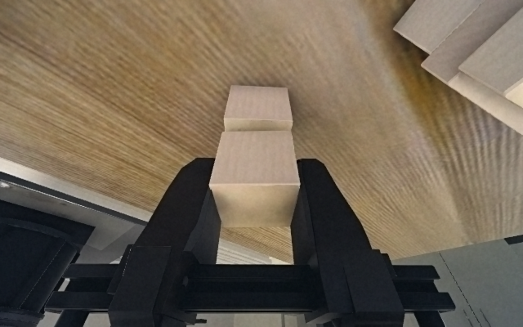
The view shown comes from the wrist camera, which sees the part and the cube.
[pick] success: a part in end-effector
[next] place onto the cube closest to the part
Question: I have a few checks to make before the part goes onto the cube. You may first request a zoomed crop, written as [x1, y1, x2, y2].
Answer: [190, 110, 330, 250]
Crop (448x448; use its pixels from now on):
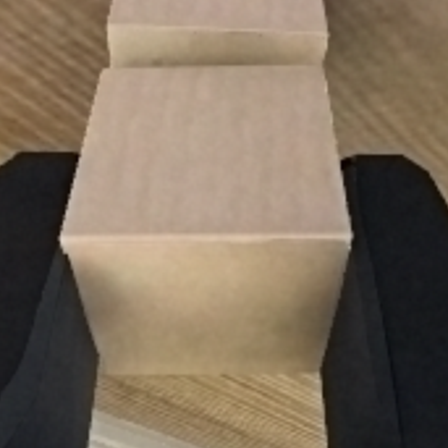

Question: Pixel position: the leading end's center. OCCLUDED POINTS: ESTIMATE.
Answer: (215, 142)

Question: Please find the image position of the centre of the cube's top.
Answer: (215, 113)

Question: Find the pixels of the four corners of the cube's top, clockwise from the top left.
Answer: (104, 24), (331, 34), (302, 183), (122, 176)

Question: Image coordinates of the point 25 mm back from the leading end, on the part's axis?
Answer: (212, 288)

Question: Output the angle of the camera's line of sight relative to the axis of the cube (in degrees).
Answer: 43°

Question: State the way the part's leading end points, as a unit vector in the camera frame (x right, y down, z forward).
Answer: [0.00, -0.73, 0.69]

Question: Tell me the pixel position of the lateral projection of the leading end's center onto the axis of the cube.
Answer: (214, 133)

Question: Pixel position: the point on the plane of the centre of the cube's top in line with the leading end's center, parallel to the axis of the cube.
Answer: (216, 122)

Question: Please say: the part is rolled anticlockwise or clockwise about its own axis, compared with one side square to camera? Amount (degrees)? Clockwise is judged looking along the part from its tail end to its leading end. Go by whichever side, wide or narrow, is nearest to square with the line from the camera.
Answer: Anticlockwise, 3°

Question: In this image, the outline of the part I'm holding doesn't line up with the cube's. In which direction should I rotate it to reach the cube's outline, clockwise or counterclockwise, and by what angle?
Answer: Clockwise, 4°.

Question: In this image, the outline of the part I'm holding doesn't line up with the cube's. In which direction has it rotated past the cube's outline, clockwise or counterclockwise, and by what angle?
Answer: Counterclockwise, 4°.

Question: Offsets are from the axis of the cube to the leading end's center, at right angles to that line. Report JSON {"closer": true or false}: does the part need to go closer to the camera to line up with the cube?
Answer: {"closer": true}

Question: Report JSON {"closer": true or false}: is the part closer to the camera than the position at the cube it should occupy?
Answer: {"closer": false}

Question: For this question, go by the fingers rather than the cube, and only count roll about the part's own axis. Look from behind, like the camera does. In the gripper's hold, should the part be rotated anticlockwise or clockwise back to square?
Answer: It should be rotated clockwise by 2 degrees.

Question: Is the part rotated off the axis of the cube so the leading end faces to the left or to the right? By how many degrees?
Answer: 0°
